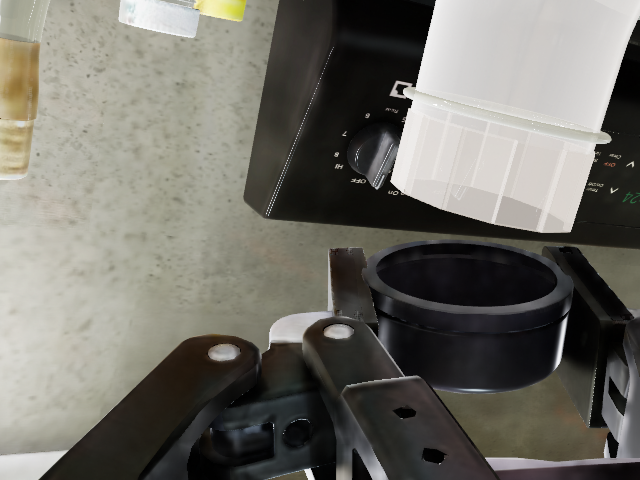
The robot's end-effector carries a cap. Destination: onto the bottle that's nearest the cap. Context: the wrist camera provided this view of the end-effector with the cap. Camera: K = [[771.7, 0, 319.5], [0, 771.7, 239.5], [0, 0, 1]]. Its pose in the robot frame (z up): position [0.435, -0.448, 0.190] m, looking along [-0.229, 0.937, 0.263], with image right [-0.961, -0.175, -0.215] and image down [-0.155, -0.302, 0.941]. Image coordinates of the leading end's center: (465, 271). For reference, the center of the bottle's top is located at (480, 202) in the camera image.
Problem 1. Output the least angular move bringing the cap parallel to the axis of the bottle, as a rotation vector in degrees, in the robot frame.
[1, 13, 0]

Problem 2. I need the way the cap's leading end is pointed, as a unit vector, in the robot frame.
[0.22, -0.01, -0.97]

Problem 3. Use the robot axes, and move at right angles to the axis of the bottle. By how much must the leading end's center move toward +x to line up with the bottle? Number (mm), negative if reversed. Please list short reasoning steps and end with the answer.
Move to the right ≈ -0.7 mm, along [-0.91, -0.42, 0.00]
Move further from the camera ≈ -0.5 mm, along [-0.42, 0.91, 0.00]
x: -0.7 × -0.91 + -0.5 × -0.42 = 0.8 mm
So: 0.8

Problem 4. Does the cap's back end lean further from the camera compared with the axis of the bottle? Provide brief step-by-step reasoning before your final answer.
Leading end at (465, 271)
10 mm back along its center line: (462, 317)
If it were straight, that would be at (452, 317)
The difference has a component of 1.7 px further from the camera
At about 1.55 px/mm, that's 1.7 / 1.55 = 1.1 mm
Its back end leans asin(1.1 / 10) = 6° that way, so its leading end points nearer to the camera
So: yes

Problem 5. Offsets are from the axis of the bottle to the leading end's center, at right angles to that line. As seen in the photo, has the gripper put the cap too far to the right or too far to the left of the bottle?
It has put it too far to the right.

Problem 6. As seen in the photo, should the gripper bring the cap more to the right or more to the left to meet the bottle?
It should bring it more to the left.

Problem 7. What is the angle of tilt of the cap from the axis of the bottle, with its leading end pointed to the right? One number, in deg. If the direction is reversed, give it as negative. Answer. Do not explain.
-11
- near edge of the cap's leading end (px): (456, 312)
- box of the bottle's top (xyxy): [391, 176, 572, 233]
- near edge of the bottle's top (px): (475, 219)
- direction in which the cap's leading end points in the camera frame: [0.00, -0.95, -0.32]
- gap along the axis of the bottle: 14.1 mm
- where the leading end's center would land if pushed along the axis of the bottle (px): (484, 203)
